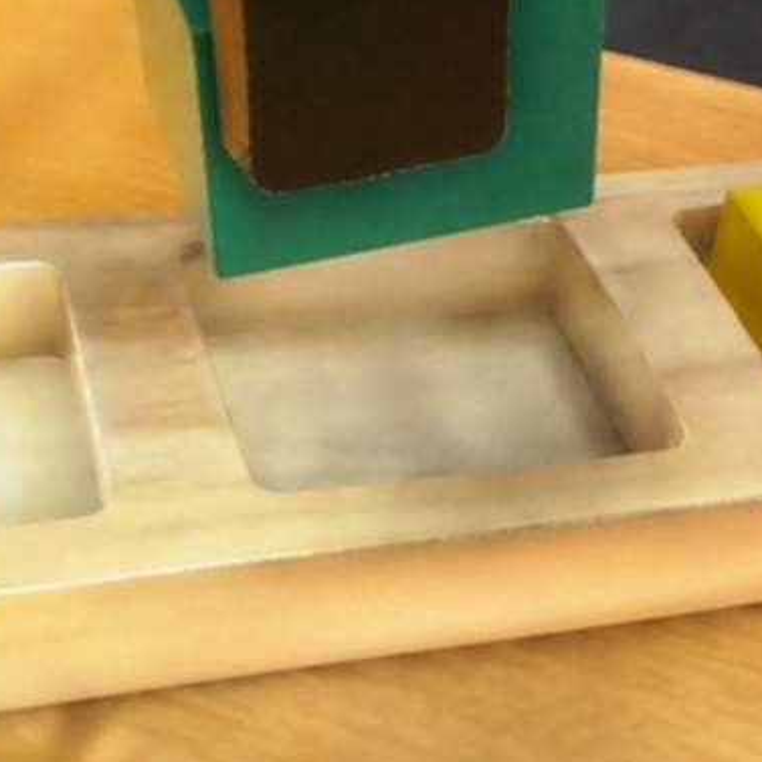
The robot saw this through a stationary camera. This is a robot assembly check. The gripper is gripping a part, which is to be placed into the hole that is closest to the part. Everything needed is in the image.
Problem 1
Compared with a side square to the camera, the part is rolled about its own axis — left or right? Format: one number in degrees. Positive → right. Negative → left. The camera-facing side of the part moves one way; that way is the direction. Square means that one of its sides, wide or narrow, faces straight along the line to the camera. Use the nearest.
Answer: 14.0
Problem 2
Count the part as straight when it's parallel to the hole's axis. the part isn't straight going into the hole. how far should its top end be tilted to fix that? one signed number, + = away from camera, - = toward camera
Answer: +4.0°
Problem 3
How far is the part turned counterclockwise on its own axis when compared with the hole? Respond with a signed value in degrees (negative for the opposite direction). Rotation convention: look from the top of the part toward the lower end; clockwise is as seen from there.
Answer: 1.4
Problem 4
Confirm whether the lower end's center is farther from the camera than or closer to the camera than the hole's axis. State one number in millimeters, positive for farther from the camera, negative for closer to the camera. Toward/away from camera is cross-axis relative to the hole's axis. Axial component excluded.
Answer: 9.7
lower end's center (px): (361, 147)
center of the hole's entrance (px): (423, 343)
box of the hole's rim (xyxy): [173, 217, 698, 498]
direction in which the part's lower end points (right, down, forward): [0.02, 0.72, 0.70]
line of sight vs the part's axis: 56.7 degrees
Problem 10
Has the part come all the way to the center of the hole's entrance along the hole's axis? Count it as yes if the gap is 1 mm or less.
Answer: no
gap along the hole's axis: 14.3 mm
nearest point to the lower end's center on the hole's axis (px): (436, 209)
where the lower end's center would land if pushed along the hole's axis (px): (352, 279)
